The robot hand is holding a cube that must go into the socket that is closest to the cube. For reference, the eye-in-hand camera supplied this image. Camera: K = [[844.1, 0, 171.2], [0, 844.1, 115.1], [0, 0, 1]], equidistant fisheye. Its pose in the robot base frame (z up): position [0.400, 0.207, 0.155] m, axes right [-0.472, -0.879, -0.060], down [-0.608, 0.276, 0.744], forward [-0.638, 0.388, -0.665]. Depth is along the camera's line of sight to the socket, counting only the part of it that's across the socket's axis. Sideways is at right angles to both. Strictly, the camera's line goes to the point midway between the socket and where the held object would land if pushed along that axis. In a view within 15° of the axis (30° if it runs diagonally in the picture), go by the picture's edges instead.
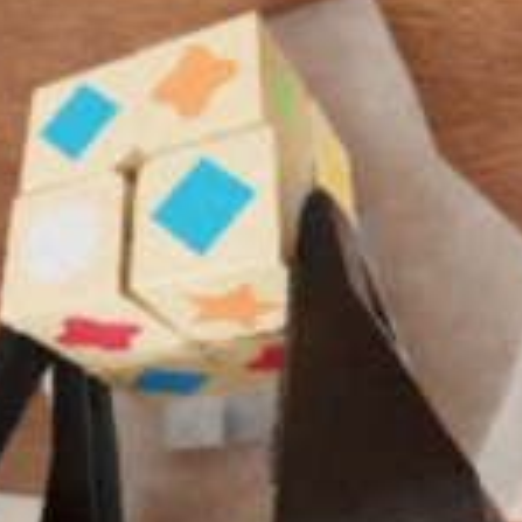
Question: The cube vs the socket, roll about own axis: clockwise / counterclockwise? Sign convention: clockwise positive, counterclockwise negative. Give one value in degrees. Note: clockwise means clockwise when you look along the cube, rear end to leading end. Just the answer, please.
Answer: -1

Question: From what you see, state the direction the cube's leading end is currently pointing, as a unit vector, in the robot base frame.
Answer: [-1.00, 0.01, -0.09]

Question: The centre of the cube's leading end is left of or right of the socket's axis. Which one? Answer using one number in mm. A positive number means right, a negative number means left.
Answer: 4.0

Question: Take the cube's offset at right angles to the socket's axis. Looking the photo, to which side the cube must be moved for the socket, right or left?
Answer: Left

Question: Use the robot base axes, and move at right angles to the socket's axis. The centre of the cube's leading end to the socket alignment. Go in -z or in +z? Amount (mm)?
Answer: 1.9 mm +z

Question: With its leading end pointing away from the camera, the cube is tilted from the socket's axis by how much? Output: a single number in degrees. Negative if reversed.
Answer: 4

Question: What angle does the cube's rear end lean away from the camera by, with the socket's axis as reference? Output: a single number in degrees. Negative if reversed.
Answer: -4

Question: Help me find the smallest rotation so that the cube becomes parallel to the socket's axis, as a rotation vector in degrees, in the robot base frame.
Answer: [0, 5, 0]
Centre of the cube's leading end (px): (249, 280)
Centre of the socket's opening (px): (270, 330)
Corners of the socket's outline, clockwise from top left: (176, 258), (370, 210), (387, 418), (163, 451)
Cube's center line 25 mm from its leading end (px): (196, 227)
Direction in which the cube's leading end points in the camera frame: [0.47, 0.54, 0.70]
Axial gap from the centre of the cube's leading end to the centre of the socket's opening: 19.9 mm
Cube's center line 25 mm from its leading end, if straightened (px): (195, 218)
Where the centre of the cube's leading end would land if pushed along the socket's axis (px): (284, 320)
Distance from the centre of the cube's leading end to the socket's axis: 4.0 mm
